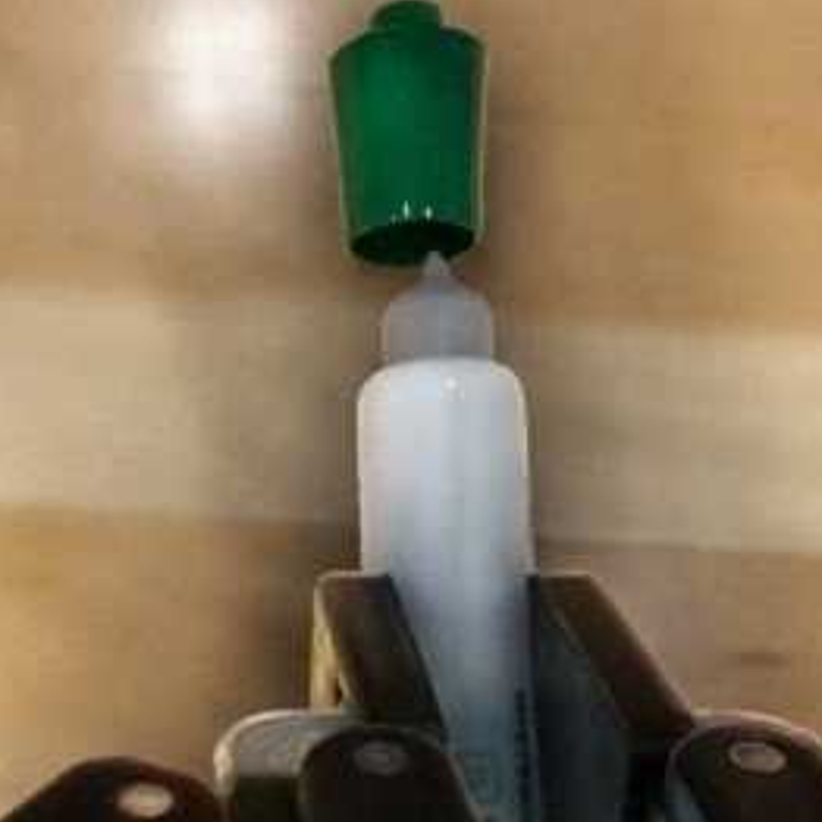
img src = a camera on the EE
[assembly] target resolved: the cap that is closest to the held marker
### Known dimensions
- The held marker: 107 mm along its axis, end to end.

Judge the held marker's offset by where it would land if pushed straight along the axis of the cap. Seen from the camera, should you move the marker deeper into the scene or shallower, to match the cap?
Deeper
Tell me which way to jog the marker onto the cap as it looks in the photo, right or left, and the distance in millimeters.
Left, 2.3 millimeters
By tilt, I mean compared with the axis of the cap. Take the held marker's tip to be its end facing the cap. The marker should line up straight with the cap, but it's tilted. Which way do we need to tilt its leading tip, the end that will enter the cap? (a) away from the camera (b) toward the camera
b
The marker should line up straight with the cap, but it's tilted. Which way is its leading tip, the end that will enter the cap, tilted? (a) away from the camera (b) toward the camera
a
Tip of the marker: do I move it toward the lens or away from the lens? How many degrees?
Toward the lens, 4°
